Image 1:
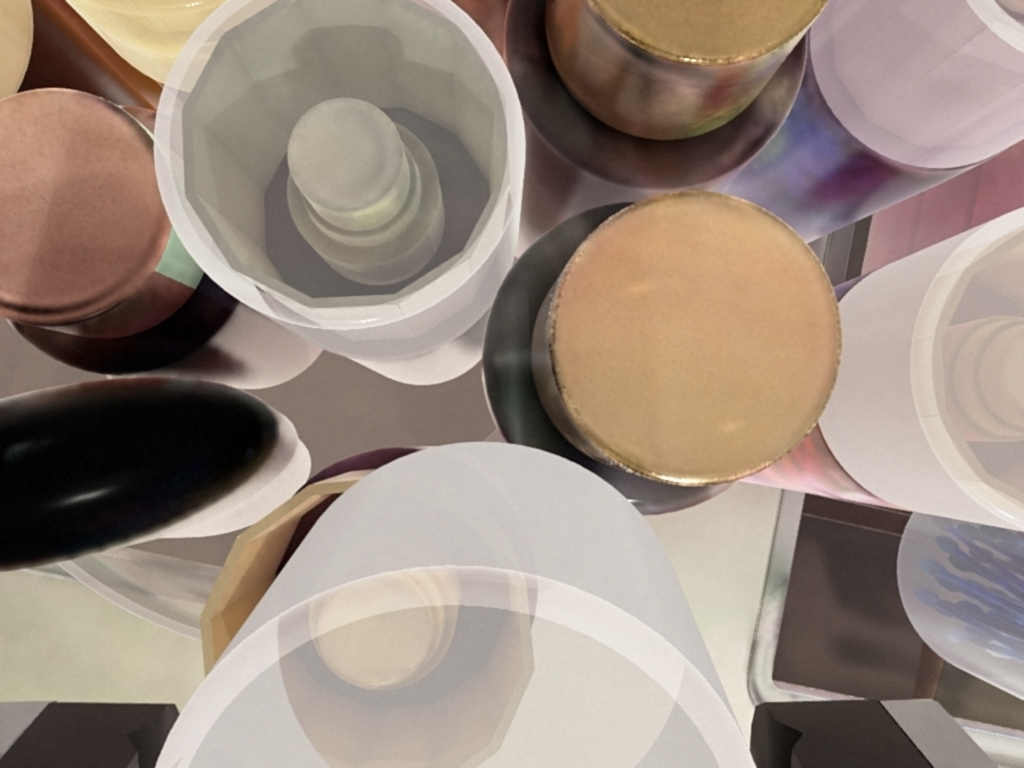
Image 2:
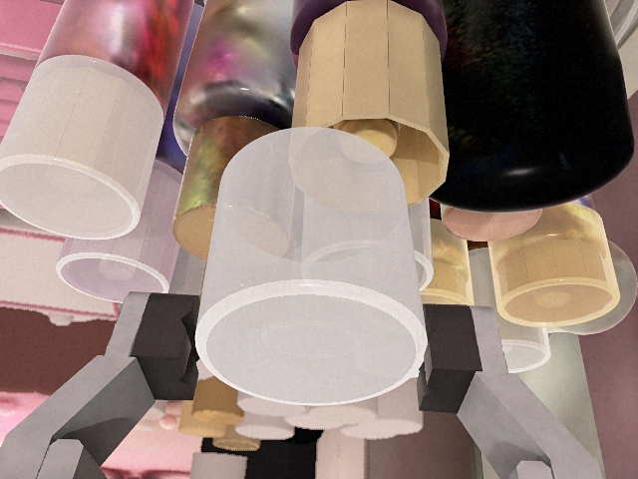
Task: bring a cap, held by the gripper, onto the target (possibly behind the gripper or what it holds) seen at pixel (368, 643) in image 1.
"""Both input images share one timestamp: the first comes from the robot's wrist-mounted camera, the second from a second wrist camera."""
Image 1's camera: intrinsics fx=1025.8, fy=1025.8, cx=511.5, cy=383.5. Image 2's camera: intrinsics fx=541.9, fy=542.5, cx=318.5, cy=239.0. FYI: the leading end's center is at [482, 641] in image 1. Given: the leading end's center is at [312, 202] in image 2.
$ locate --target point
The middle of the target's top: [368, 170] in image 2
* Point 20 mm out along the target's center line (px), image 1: [349, 681]
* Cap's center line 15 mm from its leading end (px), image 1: [477, 697]
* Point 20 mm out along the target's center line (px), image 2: [367, 233]
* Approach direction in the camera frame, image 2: [0.05, -0.86, 0.51]
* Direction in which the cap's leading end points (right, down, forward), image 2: [0.01, -0.74, 0.67]
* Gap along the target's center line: 9.7 mm
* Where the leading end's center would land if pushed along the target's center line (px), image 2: [314, 173]
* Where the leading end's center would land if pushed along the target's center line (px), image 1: [481, 626]

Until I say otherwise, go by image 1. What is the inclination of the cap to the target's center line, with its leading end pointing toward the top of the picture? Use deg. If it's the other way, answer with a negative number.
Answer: 11

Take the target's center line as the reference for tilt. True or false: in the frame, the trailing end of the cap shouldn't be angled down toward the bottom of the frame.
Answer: True

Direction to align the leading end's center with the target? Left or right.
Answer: Left

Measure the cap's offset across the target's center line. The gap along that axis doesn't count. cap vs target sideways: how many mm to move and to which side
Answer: 14.6 mm, left

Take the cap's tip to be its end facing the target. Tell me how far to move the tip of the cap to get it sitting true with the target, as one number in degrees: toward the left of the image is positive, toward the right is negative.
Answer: 2°

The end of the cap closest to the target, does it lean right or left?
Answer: It leans right.

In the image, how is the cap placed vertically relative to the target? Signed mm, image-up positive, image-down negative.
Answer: +2.1 mm

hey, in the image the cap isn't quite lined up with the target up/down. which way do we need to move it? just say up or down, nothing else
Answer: down

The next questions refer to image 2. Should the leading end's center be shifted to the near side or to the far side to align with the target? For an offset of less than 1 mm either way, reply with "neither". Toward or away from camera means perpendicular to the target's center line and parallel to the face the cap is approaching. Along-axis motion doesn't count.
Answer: Near side
